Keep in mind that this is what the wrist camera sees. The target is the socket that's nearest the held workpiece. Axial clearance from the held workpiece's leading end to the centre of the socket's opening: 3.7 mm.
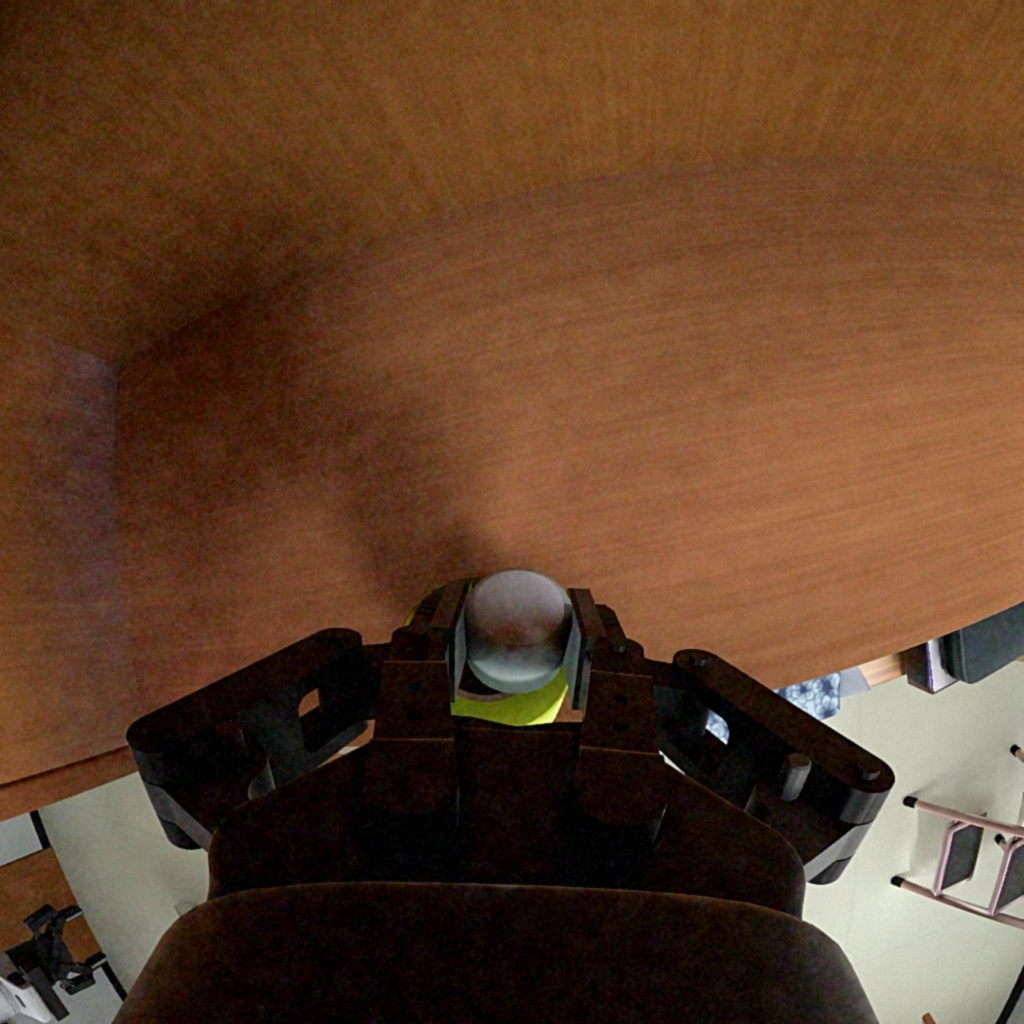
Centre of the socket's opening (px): (485, 649)
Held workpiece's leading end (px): (515, 649)
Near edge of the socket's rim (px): (482, 695)
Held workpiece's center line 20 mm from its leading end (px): (518, 613)
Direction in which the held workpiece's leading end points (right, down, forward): [-0.04, 0.71, 0.70]
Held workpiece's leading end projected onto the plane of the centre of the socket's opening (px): (514, 654)
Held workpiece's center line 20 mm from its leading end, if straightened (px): (518, 619)
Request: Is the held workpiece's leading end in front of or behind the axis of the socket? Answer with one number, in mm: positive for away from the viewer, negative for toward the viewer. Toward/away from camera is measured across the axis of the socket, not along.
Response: -1.1
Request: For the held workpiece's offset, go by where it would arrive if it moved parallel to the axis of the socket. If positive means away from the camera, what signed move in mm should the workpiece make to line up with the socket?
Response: +1.1 mm
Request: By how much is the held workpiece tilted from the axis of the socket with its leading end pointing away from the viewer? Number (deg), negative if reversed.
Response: -4.8
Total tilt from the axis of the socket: 4.8°
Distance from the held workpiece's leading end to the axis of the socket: 9.5 mm
